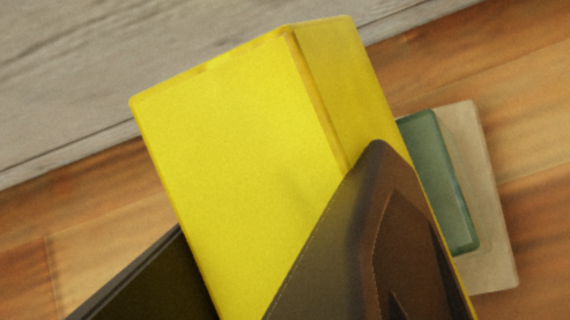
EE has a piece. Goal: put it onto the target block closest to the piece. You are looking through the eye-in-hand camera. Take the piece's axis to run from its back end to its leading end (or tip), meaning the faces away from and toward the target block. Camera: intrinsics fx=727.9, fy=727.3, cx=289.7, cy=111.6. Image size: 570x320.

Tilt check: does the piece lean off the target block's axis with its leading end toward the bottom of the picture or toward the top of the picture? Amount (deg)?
20.4 deg up
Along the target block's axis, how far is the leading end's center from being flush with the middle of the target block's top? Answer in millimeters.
Hard to tell from nearly end-on: probably 5 to 20 mm. A side view would settle it.
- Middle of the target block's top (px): [383, 199]
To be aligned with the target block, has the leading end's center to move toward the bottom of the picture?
No
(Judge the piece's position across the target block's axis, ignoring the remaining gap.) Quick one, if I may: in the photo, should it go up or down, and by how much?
Up, 1.0 mm
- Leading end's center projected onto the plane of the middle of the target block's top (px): [364, 204]
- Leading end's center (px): [344, 198]
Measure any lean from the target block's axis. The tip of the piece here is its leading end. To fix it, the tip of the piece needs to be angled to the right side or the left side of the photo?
It needs to be angled to the left side.
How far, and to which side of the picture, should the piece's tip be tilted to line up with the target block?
3.0° to the left
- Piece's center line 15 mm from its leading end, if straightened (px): [319, 191]
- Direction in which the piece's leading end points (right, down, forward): [0.37, -0.17, 0.91]
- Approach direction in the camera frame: [0.34, 0.19, 0.92]
